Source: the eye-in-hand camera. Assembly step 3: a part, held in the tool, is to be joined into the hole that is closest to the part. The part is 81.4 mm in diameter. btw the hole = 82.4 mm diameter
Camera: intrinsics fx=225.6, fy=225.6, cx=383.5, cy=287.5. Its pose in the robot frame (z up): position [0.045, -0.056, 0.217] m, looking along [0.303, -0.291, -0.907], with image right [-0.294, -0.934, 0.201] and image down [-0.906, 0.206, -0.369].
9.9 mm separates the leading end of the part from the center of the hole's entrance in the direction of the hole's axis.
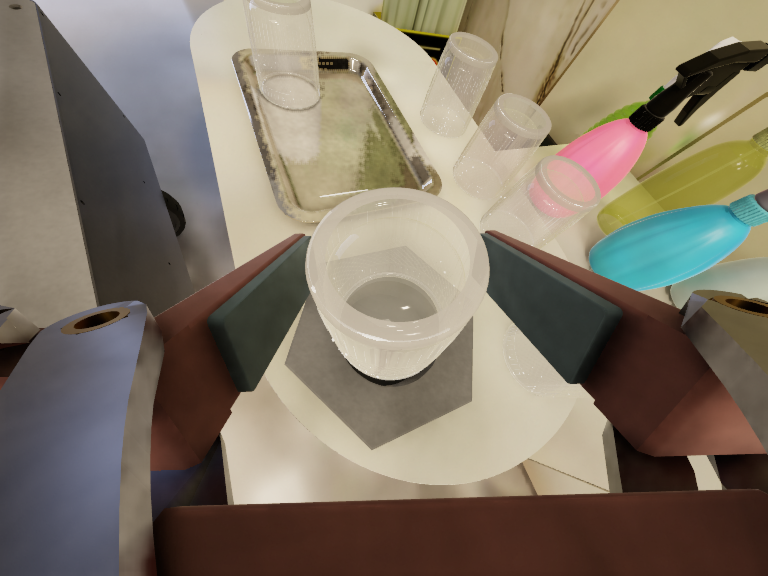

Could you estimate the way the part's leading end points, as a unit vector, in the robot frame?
[-0.09, -0.17, -0.98]
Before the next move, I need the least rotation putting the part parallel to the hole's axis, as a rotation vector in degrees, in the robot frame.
[10, -5, 0]
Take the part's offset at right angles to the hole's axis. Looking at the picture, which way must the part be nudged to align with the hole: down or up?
Down
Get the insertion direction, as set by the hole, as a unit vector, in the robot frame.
[0.00, 0.00, -1.00]
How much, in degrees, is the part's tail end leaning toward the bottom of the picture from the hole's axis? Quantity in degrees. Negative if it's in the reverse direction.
-2.2
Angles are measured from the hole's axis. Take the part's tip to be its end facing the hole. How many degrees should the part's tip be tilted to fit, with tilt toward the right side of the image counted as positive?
-11.1°
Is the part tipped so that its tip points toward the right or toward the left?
Its tip points toward the right.
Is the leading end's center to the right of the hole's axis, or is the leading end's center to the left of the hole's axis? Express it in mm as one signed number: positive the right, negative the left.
-4.1
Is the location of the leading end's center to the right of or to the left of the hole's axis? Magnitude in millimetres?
left, 4.1 mm
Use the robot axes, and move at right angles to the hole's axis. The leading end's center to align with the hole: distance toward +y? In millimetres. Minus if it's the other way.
-2.9
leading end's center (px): (389, 321)
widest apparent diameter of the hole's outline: 108 px
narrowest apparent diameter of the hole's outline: 101 px
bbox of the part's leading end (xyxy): [334, 273, 444, 380]
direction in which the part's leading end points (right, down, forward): [-0.01, 0.41, 0.91]
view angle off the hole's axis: 18.0 degrees
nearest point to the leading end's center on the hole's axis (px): (395, 326)
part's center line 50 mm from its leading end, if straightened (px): (410, 299)
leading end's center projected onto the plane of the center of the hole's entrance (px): (386, 324)
